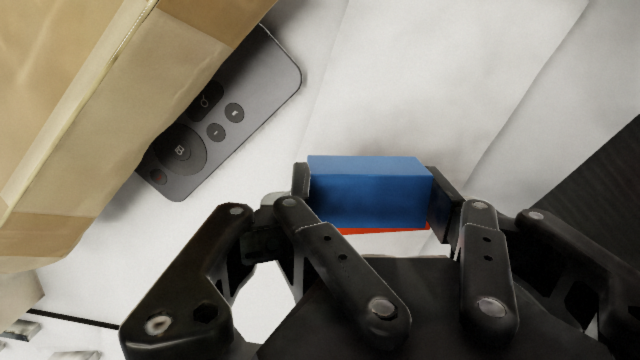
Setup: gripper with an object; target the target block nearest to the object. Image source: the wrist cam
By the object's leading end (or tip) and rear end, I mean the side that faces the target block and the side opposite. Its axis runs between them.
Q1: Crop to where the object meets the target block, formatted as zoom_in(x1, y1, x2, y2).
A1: zoom_in(240, 30, 510, 300)
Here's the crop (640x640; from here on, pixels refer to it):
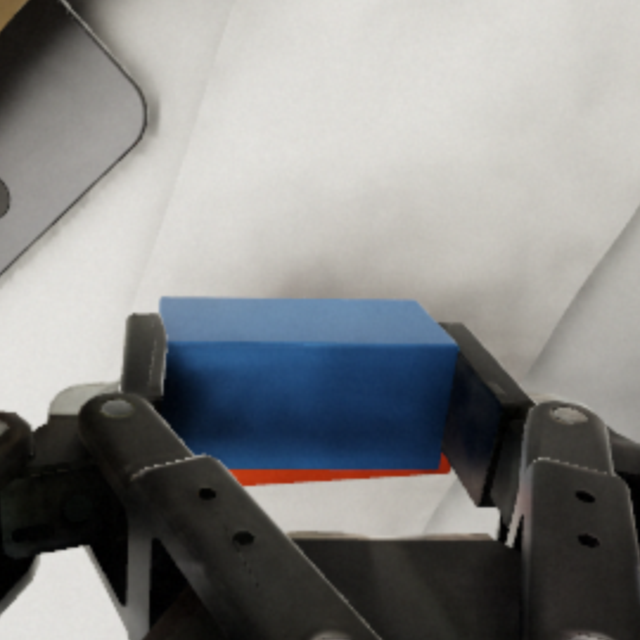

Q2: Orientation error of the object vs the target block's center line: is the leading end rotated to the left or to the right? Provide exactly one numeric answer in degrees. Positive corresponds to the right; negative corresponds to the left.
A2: -10

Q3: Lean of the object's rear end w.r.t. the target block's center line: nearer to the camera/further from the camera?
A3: nearer

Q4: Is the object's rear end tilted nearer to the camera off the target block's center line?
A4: yes

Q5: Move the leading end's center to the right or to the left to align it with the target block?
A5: right

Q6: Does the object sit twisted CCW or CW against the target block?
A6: It sits twisted 11° CW.

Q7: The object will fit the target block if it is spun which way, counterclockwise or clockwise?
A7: counterclockwise

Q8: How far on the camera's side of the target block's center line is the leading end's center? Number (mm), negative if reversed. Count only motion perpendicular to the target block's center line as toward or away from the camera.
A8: 27.5

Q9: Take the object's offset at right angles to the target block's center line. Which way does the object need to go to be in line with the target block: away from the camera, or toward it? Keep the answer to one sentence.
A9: It needs to go away from the camera.

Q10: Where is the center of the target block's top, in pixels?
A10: x=329, y=437

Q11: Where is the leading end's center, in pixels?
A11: x=284, y=354

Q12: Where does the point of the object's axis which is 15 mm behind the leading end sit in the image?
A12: x=294, y=381

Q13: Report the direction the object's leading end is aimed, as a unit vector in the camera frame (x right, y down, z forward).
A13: [-0.03, -0.38, 0.92]

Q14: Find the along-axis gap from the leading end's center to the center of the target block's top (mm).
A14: 7.5

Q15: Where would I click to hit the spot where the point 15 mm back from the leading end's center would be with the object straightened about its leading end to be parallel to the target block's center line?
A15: x=282, y=385

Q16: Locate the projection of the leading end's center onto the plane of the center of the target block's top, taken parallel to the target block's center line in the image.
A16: x=285, y=340
